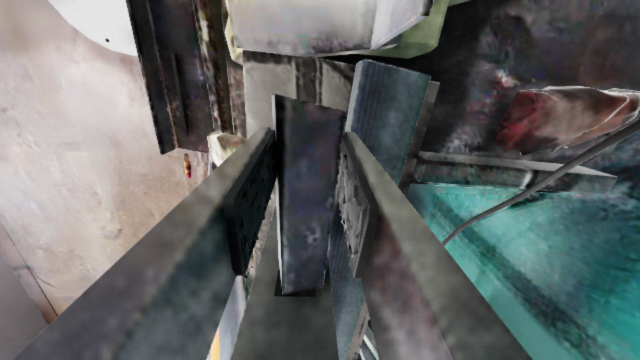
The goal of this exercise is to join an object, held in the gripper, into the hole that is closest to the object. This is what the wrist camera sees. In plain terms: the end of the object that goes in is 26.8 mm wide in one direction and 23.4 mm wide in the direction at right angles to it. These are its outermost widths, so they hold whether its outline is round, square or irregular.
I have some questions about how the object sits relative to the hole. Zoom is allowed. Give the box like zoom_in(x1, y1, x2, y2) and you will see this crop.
zoom_in(180, 130, 400, 350)
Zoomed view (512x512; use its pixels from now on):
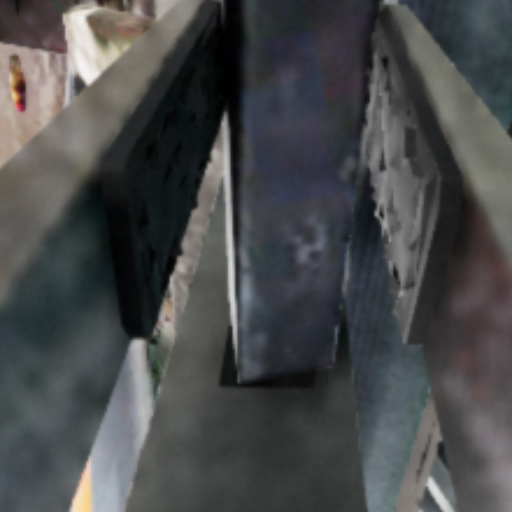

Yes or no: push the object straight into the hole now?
No. Roll the object 12° clockwise, as seen from its rear end. Then guide it straight in.

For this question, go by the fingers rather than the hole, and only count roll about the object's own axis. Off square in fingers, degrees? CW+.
-12°

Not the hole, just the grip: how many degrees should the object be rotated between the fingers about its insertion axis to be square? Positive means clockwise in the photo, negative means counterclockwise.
12°

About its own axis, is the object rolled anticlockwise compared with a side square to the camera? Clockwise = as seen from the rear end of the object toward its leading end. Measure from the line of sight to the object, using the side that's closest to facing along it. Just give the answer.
yes
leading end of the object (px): x=277, y=331
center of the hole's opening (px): x=276, y=337
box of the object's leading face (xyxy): [229, 288, 334, 386]
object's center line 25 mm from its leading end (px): x=281, y=247
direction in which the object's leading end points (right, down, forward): [-0.07, 0.93, 0.37]
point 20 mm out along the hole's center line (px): x=279, y=273
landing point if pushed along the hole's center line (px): x=277, y=337
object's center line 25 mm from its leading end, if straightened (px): x=281, y=248
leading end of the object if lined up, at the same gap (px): x=277, y=331
